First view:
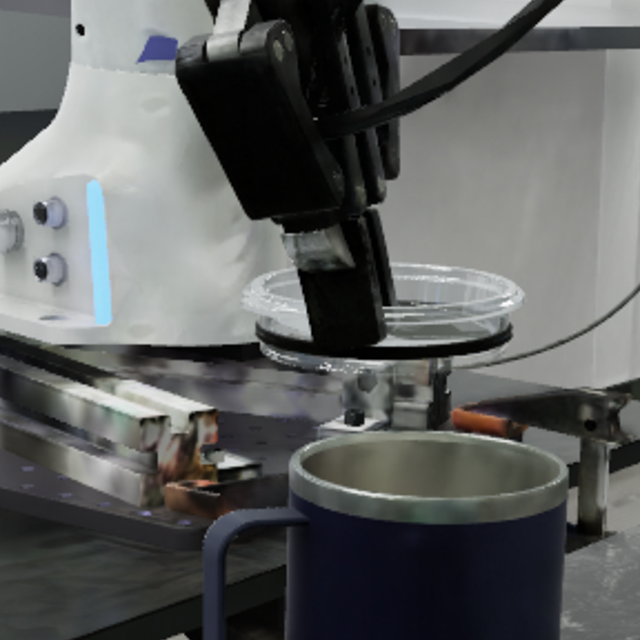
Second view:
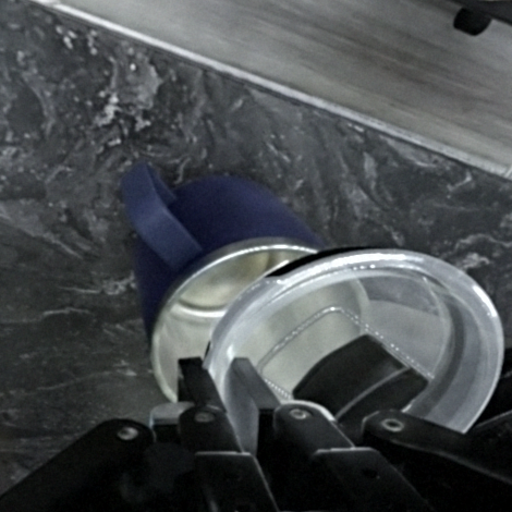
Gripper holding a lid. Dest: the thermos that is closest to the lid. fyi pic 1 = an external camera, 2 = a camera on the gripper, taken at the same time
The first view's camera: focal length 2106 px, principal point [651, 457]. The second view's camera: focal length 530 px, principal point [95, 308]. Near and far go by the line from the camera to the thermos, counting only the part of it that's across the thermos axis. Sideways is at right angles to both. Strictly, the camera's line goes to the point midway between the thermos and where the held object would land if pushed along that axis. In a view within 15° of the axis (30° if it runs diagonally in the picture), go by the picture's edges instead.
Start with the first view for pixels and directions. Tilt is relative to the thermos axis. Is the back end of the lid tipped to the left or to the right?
left
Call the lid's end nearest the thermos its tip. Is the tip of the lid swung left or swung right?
It's swung right.
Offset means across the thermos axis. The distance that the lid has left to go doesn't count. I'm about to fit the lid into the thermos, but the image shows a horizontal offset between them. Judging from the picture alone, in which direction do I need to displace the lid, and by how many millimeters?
Right, 16.1 mm.
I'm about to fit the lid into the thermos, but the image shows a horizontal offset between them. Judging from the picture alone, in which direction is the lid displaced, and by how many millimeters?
Left, 16.1 mm.
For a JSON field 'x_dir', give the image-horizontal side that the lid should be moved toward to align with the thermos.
right
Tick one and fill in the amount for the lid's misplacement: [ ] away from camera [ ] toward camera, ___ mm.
Away from camera, 13.1 mm
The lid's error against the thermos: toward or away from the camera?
Away
